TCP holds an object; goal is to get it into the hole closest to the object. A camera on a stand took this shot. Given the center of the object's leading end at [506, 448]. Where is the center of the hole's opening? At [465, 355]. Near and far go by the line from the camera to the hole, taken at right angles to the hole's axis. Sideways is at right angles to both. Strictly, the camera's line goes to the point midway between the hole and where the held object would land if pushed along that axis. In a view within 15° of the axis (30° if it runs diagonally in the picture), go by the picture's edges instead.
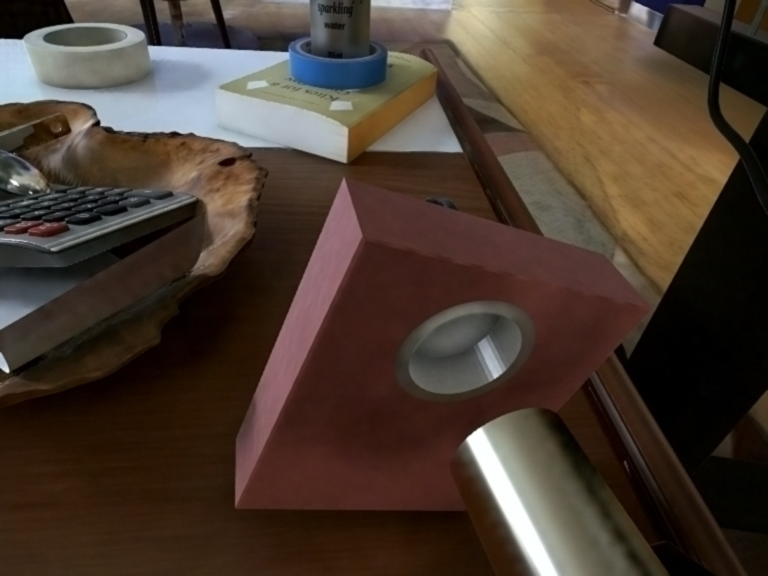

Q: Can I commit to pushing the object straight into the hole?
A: Not yet. Swing the object's tail end 5 degrees left, pivoting on its leading end. Move the object 10.1 mm toward the camera. Then slide it straight in.

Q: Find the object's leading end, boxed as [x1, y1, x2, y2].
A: [449, 408, 562, 485]

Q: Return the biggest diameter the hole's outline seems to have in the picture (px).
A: 118 px

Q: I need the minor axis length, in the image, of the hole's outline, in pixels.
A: 73 px

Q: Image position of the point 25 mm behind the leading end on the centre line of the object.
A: [560, 544]

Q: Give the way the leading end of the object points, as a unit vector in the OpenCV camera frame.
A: [-0.29, -0.60, 0.74]

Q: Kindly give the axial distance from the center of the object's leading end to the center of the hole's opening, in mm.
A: 24.6 mm

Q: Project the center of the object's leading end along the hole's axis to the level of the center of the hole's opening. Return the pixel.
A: [474, 375]
